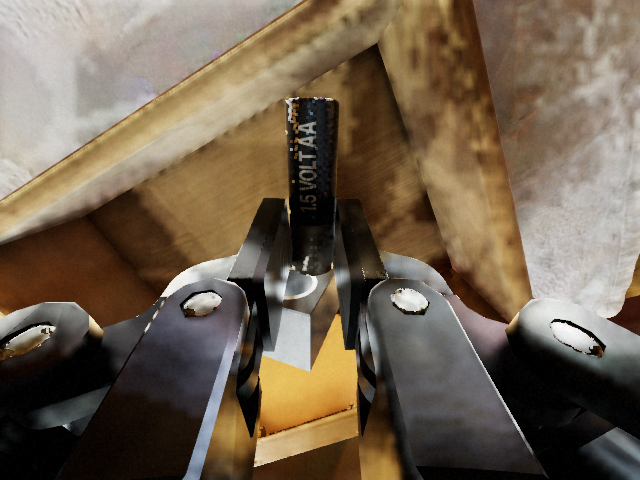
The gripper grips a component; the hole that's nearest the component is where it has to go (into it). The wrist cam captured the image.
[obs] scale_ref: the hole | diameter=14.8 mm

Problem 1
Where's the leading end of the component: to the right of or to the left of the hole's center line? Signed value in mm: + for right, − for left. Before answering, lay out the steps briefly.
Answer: Leading end at (312, 268), hole at (290, 281)
Gap along the axis ≈ 2.4 mm
Pushed straight in, it lands at (312, 274)
Its miss has a component of 22.5 px right
Scale that way ≈ 2.97 px/mm
Offset = 22.5 / 2.97 = 7.6 mm
Final answer: 7.6

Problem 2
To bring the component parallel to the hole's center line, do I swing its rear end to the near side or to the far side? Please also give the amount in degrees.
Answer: 1 degree to the near side

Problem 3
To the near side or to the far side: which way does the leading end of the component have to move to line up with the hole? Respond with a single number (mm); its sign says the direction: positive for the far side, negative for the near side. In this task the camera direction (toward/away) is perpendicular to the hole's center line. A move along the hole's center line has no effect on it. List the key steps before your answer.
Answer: Leading end at (312, 268), hole at (290, 281)
Gap along the axis ≈ 2.4 mm
Pushed straight in, it lands at (312, 274)
Its miss has a component of 6.7 px to the far side
Scale that way ≈ 1.7 px/mm
Offset = 6.7 / 1.7 = 3.9 mm
Final answer: -3.9

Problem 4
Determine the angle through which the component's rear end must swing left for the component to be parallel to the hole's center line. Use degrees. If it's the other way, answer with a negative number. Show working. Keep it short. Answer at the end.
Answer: Leading end at (312, 268)
50 mm back along its center line: (312, 101)
If it were straight, that would be at (313, 101)
The difference has a component of 1.4 px left
At about 3.91 px/mm, that's 1.4 / 3.91 = 0.4 mm
Its rear end leans asin(0.4 / 50) = 0° that way
Final answer: 0
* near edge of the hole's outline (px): (289, 296)
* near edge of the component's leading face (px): (313, 279)
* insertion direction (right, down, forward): [-0.02, 0.90, 0.44]
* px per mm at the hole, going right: 3.1
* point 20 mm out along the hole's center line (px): (287, 225)
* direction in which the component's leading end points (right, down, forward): [-0.01, 0.91, 0.42]
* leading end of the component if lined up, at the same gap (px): (290, 275)
